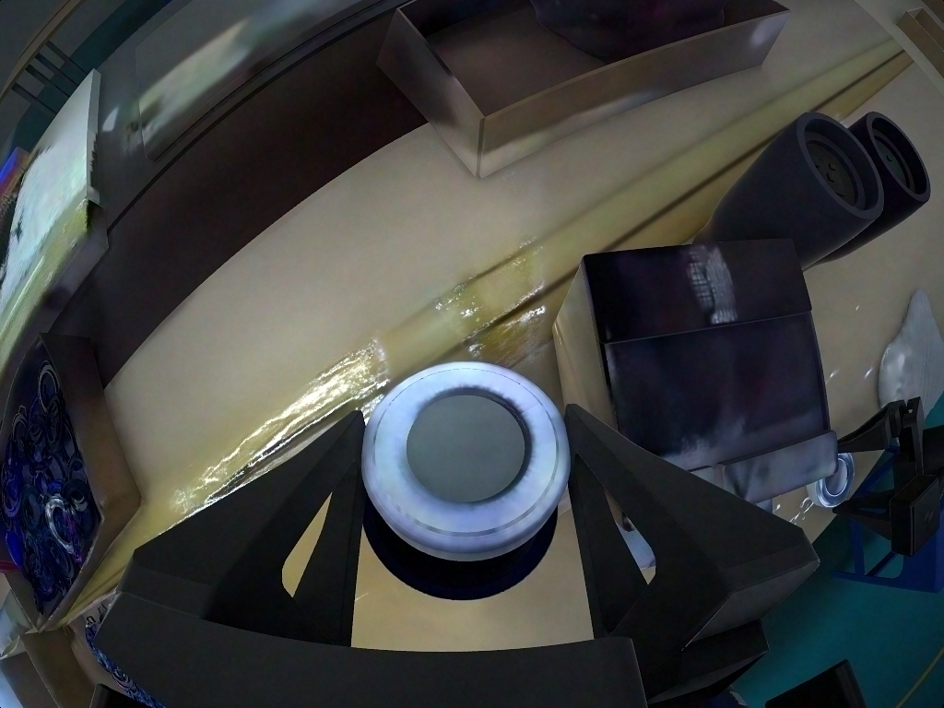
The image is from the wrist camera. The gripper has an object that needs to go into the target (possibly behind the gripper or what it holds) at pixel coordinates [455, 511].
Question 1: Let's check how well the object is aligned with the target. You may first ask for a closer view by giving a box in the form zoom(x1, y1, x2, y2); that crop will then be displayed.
zoom(260, 248, 720, 708)
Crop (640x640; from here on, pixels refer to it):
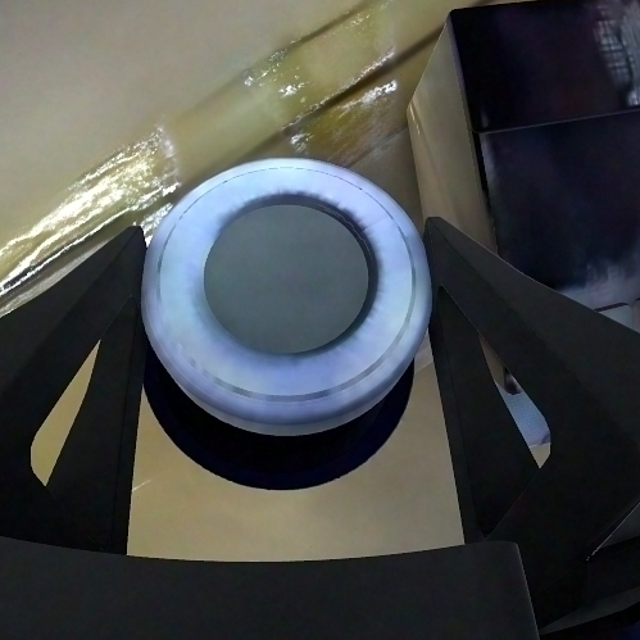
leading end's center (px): (286, 301)
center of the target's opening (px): (271, 366)
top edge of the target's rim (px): (271, 249)
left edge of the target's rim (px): (158, 359)
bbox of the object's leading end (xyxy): [153, 189, 420, 435]
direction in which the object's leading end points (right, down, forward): [0.00, 0.62, 0.79]
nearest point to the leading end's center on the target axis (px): (258, 387)
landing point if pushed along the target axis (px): (295, 291)

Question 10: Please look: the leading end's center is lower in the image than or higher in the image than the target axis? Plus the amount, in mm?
20.0 mm higher

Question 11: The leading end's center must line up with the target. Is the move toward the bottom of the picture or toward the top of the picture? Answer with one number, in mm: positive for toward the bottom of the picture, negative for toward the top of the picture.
+20.0

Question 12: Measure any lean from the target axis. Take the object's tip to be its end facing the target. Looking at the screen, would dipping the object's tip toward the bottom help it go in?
No

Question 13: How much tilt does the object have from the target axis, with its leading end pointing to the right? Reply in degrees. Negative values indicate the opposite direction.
-5

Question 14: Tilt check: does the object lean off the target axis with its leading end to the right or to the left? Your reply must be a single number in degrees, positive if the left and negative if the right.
+5

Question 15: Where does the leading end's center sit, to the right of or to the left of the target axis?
right

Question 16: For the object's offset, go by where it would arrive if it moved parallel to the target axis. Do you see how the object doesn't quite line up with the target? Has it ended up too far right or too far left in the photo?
It's ended up too far right.
